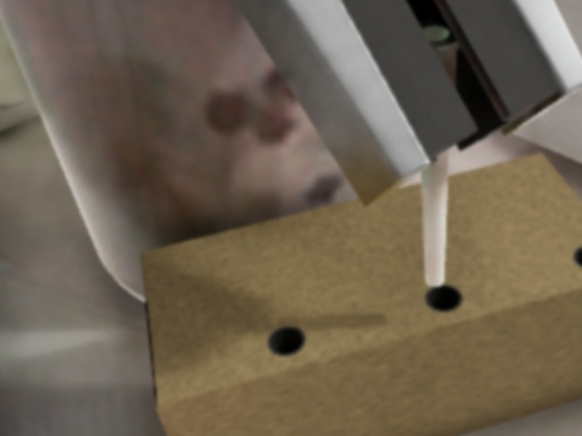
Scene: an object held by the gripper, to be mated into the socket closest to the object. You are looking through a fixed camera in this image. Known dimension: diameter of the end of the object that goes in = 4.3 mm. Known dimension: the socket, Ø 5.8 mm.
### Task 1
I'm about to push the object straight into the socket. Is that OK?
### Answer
No. Swing the object's top 2 degrees away from the camera, pivoting on its lower end. Shift the object 1.5 mm right and 4.4 mm away from the camera. Then push it straight in.
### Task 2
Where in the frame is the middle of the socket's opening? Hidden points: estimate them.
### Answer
(443, 298)
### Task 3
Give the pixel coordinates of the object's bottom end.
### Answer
(434, 279)
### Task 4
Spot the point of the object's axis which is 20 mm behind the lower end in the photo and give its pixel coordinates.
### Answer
(432, 193)
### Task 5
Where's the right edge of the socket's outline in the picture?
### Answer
(460, 298)
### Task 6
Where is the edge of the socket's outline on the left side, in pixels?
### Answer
(427, 298)
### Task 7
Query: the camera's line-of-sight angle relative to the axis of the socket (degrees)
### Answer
43
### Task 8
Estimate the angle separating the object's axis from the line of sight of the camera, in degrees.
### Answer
42
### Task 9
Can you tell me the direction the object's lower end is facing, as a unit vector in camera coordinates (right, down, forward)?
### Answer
[0.09, 0.74, 0.66]
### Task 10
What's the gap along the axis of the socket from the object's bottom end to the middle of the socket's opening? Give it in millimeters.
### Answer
9.4 mm
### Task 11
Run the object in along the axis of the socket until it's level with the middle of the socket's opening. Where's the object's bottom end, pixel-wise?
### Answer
(436, 316)
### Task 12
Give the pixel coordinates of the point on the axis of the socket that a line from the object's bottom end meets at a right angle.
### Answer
(442, 261)
